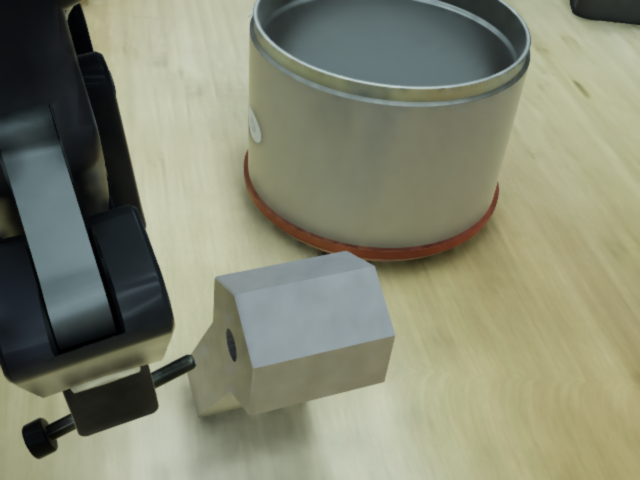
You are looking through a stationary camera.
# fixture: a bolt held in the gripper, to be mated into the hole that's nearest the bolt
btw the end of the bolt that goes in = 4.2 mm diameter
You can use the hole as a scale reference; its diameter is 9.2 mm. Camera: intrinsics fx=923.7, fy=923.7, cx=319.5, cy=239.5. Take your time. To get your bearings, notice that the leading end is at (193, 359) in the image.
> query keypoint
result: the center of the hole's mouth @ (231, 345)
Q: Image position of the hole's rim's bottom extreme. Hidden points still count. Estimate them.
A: (235, 362)

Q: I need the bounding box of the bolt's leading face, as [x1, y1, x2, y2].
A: [190, 352, 197, 367]

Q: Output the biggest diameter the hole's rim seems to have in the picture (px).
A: 34

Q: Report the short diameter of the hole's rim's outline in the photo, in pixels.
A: 8

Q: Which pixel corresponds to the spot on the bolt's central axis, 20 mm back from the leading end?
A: (124, 395)

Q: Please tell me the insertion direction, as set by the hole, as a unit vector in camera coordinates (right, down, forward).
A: [0.93, -0.18, 0.33]

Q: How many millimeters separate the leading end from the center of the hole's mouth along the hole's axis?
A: 11.4 mm

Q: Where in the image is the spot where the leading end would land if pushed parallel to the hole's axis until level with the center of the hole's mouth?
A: (235, 350)

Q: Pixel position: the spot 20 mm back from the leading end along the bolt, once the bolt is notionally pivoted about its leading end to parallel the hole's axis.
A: (118, 377)

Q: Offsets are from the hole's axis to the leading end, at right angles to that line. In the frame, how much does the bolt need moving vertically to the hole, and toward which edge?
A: 1.7 mm, toward the top edge

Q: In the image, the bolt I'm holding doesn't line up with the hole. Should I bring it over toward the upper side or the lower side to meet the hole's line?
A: upper

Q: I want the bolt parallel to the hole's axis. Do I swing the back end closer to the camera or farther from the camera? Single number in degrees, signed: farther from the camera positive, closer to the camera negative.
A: -16

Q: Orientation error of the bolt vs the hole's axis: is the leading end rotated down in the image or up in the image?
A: up

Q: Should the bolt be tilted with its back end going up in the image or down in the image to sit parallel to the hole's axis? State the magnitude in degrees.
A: 14° up
